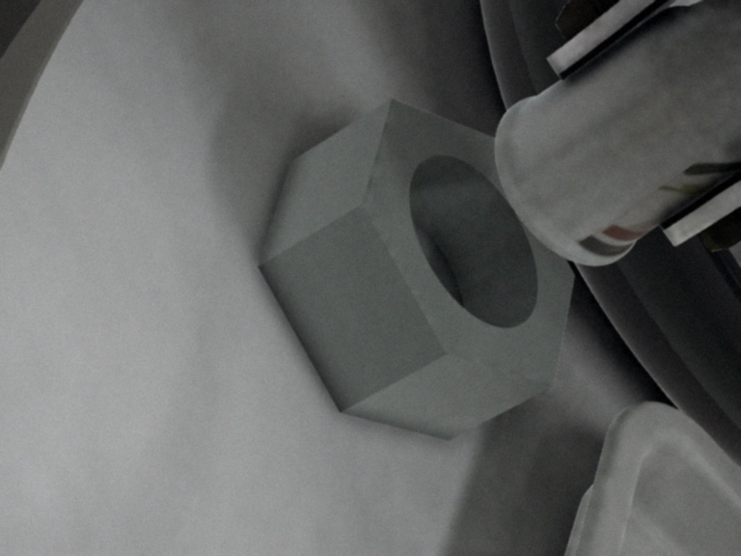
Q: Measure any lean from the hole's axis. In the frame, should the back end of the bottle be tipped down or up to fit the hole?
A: down

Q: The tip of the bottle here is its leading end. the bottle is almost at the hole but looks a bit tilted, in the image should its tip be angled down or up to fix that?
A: its tip should be angled up.

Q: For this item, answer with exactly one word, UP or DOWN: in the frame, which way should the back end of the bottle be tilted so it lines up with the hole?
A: DOWN

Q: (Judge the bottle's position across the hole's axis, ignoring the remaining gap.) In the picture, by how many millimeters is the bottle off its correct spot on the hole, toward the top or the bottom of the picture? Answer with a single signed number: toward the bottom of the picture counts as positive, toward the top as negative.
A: -1 mm

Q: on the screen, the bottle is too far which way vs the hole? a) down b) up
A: b

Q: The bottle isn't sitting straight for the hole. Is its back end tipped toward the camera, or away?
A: Toward

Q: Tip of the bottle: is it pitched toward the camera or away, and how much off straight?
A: Away, 8°

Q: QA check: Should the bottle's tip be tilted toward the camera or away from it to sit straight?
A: The tip should be tilted 8° toward the camera.

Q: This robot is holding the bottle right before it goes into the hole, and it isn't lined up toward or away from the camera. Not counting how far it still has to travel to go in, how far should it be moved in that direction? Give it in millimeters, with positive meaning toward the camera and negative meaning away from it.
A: +4 mm

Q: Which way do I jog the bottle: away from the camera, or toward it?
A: toward
